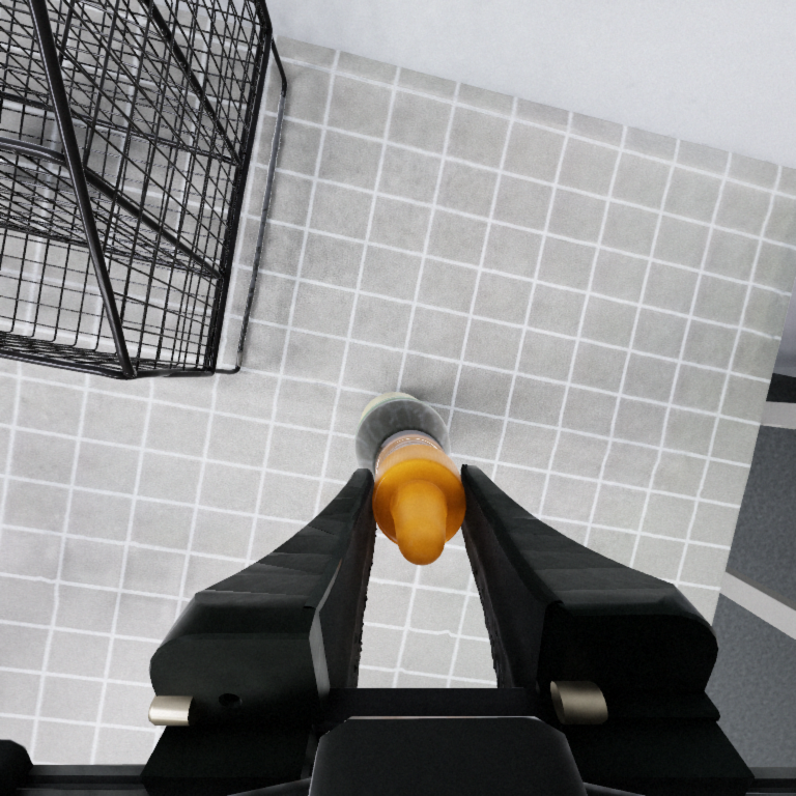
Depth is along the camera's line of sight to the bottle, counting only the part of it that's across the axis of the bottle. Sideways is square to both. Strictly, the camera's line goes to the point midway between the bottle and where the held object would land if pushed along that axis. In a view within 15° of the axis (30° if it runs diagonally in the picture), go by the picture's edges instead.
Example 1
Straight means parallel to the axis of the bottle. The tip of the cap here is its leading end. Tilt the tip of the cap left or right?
Left
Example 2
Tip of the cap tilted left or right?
Right
